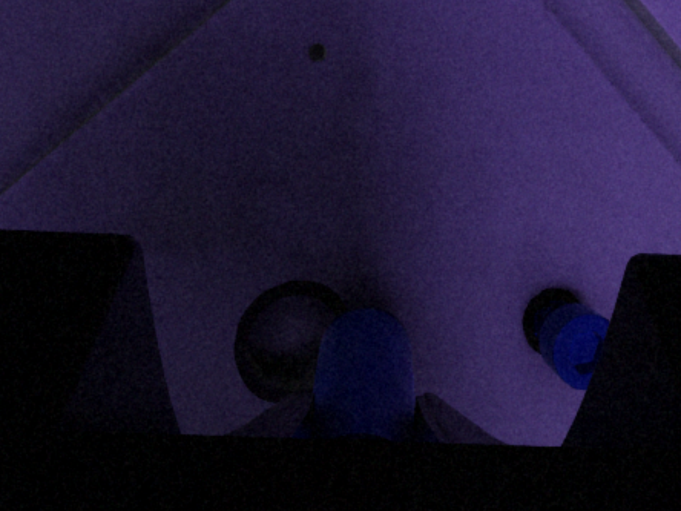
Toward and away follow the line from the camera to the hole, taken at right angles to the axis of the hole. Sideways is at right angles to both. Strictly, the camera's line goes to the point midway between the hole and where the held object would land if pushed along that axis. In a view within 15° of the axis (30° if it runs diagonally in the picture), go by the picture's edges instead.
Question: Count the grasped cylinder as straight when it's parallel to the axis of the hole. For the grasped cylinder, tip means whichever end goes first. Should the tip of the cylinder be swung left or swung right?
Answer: It should be swung left.
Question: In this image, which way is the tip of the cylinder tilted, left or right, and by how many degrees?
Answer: Right, 10 degrees
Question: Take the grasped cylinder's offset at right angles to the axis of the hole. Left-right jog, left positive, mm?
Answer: 10.9 mm
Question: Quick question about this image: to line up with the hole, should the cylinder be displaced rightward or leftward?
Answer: It should be displaced leftward.
